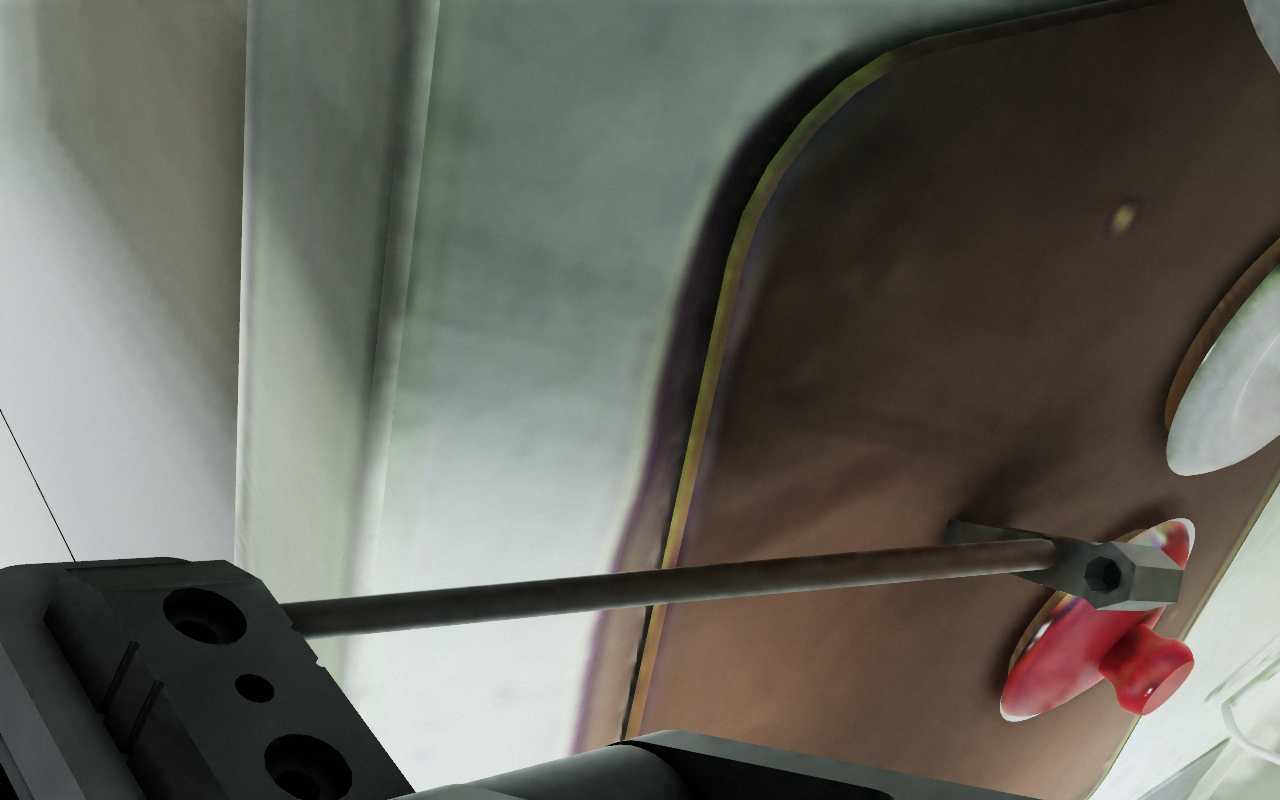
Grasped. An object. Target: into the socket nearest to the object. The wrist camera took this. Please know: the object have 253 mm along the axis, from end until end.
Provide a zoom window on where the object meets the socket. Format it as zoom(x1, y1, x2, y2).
zoom(920, 430, 1170, 680)
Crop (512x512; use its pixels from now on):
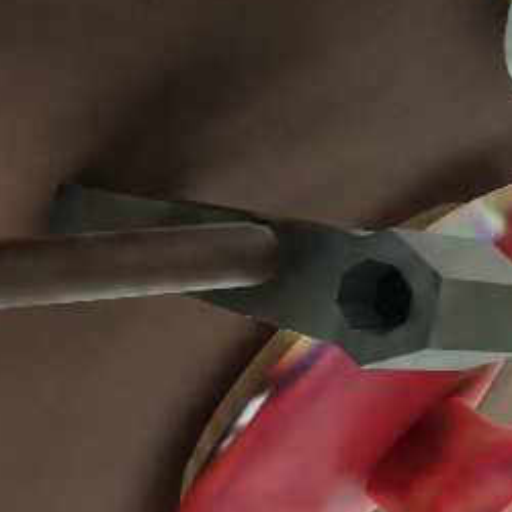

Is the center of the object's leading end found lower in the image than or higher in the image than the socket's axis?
higher

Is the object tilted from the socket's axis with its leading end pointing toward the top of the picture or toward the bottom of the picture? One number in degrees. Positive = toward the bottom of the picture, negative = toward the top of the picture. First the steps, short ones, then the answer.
Leading end at [259, 252]
50 mm back along its center line: [43, 272]
If it were straight, that would be at [36, 229]
The difference has a component of 42.7 px toward the bottom of the picture
At about 11.2 px/mm, that's 42.7 / 11.2 = 3.8 mm
Its tail end leans asin(3.8 / 50) = 4° that way, so its leading end points toward the top of the picture
So: -4

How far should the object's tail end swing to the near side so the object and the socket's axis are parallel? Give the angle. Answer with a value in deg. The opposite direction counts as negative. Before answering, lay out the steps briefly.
Leading end at [259, 252]
50 mm back along its center line: [43, 272]
If it were straight, that would be at [36, 229]
The difference has a component of 8.6 px to the near side
At about 10.21 px/mm, that's 8.6 / 10.21 = 0.8 mm
Its tail end leans asin(0.8 / 50) = 1° that way, so its leading end points to the far side
So: -1

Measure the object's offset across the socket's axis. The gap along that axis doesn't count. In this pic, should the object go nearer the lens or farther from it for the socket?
Nearer
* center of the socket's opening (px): [374, 297]
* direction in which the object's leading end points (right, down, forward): [0.63, 0.05, 0.78]
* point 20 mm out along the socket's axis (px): [297, 291]
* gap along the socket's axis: 1.3 mm
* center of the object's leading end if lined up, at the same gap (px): [369, 297]
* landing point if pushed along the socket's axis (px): [264, 252]
